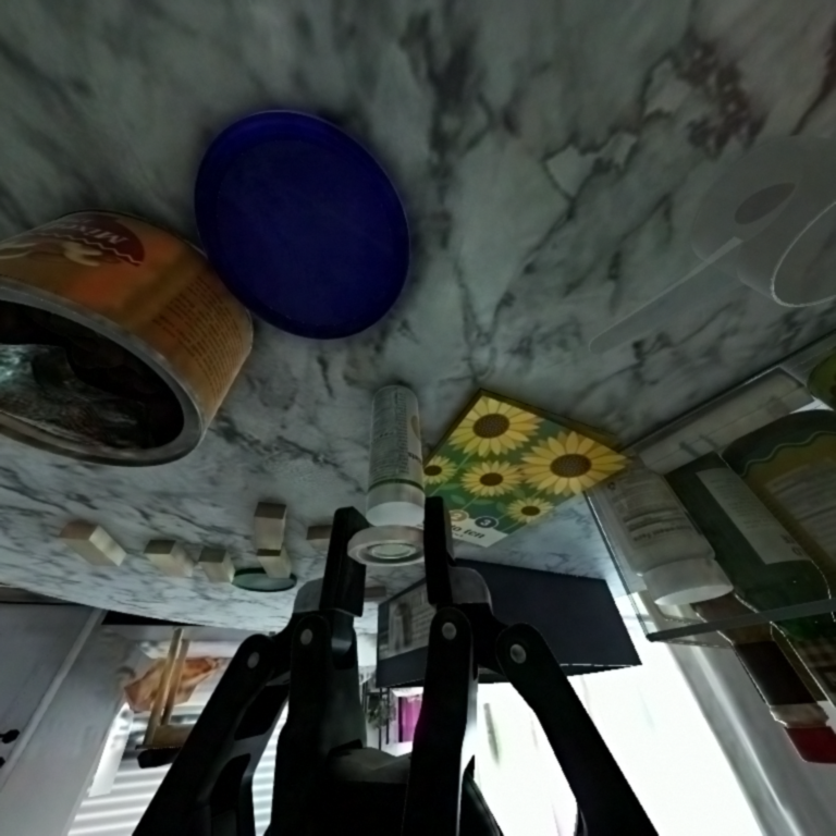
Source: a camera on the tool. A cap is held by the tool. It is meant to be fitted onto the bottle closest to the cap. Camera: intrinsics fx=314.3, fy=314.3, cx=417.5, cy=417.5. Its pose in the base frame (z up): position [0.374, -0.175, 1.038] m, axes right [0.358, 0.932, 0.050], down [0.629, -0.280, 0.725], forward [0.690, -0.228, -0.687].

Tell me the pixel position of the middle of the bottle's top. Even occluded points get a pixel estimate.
(396,516)
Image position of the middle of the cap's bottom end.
(391,539)
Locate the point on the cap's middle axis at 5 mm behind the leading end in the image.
(391,552)
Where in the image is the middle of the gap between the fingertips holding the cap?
(393,508)
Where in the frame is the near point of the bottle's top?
(396,501)
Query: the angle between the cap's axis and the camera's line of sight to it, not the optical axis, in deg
71 degrees
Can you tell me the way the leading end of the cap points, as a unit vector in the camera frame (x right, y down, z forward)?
[-0.04, -0.77, 0.64]
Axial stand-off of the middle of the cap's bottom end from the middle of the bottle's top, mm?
18 mm
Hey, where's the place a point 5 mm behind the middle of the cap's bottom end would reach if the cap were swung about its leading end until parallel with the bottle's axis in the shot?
(391,552)
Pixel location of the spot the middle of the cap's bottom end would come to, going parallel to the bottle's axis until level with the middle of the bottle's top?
(392,497)
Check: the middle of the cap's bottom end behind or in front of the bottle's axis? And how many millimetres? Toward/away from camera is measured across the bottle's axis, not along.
in front, 18 mm
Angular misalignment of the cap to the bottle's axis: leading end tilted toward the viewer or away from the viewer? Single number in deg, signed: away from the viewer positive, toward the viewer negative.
-4
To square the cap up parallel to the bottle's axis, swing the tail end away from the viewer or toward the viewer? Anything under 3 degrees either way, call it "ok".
toward
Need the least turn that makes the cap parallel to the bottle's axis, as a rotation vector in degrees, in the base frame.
[-2, -3, 0]
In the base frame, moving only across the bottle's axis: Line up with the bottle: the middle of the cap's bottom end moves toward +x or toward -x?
+x
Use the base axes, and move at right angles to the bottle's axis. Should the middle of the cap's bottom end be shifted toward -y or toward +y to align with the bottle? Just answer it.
-y
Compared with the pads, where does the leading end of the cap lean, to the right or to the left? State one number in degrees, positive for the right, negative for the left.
-1
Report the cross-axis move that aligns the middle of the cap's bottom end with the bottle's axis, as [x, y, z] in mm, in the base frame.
[17.0, -5.7, 0.0]
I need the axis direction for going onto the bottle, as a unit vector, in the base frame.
[0.00, 0.00, -1.00]
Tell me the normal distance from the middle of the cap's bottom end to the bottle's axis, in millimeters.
18 mm
